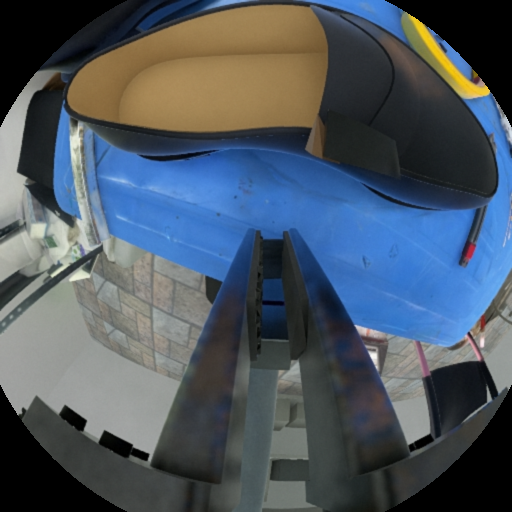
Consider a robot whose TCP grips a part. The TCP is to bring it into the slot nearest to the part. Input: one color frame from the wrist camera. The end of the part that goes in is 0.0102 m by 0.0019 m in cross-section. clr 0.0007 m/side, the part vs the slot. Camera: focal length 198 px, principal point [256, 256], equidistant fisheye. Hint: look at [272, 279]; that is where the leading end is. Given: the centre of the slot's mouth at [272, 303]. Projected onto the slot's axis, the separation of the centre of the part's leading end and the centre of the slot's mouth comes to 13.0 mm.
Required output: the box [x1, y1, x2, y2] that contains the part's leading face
[261, 278, 282, 279]
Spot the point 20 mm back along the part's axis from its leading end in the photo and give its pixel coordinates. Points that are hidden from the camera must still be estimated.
[273, 239]
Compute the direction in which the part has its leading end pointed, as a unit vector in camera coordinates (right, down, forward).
[0.01, 0.90, 0.44]
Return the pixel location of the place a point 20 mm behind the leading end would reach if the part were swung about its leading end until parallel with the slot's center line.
[272, 239]
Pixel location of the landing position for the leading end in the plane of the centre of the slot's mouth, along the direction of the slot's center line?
[271, 300]
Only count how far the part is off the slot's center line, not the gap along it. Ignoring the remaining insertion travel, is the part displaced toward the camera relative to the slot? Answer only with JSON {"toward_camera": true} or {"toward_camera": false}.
{"toward_camera": false}
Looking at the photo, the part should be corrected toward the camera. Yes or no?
Yes
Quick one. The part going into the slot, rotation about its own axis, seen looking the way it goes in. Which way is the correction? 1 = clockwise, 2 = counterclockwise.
1
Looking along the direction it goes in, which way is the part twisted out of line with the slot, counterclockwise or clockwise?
It's twisted 10° counterclockwise out of line.
